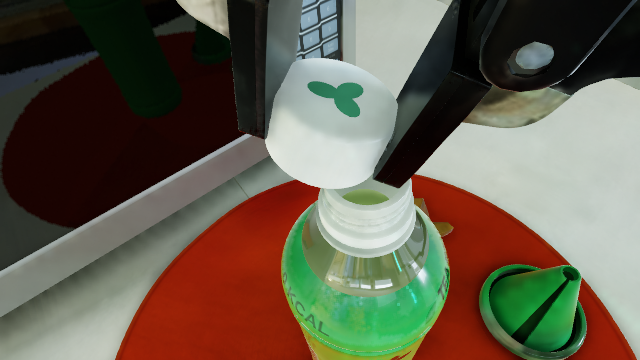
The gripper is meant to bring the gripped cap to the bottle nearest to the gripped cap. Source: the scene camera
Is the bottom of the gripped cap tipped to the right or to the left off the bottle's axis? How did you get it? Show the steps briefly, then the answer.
Bottom at (322,144)
10 mm back along its center line: (332,115)
If it were straight, that would be at (319,114)
The difference has a component of 12.6 px to the right
At about 4.15 px/mm, that's 12.6 / 4.15 = 3.0 mm
Its rear end leans asin(3.0 / 10) = 17° that way, so its bottom points to the left
So: left
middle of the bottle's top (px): (366,174)
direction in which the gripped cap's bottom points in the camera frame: [-0.23, 0.61, 0.76]
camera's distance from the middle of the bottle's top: 10.2 cm
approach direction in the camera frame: [0.08, 0.63, 0.77]
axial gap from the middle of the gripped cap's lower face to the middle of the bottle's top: 13.3 mm
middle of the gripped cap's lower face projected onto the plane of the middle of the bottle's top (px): (325,176)
